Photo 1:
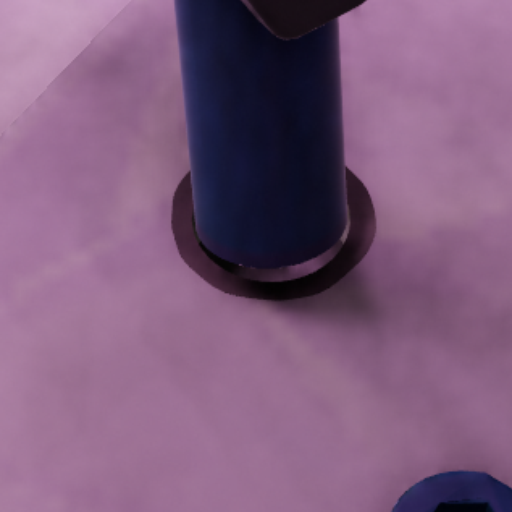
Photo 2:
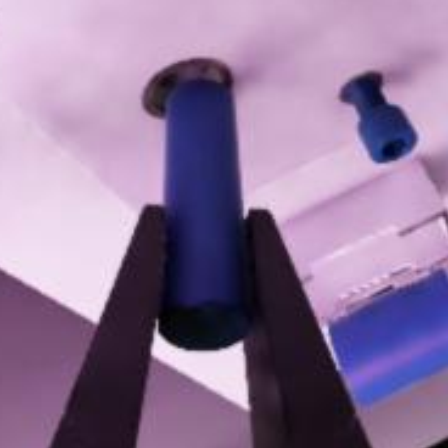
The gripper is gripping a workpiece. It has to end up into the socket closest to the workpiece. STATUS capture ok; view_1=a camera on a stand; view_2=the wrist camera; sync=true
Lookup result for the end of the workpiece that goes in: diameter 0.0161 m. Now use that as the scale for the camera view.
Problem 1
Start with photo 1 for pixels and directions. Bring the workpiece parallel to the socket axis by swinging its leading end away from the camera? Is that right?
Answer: Yes
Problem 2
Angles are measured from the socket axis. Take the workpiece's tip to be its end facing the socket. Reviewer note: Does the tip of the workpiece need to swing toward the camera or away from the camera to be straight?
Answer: The tip needs to swing 14.2° away from the camera.
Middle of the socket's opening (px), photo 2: (188, 90)
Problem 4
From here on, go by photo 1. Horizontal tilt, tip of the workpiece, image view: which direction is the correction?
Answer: Left
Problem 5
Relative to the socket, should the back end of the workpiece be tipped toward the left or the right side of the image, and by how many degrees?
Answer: Toward the right side, 3.0 degrees
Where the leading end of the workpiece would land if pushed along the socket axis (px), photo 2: (198, 92)
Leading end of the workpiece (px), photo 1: (271, 222)
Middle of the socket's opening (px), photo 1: (270, 216)
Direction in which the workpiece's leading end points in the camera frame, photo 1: [0.08, 0.88, 0.47]
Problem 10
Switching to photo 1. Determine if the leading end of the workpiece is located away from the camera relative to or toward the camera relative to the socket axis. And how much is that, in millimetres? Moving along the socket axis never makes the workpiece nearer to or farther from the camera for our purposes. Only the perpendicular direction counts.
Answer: Toward, 2.9 mm
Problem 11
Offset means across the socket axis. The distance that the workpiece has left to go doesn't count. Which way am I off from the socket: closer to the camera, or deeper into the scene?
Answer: Closer to the camera.
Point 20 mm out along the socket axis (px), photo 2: (210, 166)
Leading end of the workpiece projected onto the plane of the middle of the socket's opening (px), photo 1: (271, 238)
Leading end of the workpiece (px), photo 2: (200, 101)
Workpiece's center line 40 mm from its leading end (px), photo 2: (205, 273)
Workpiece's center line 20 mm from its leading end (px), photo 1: (260, 62)
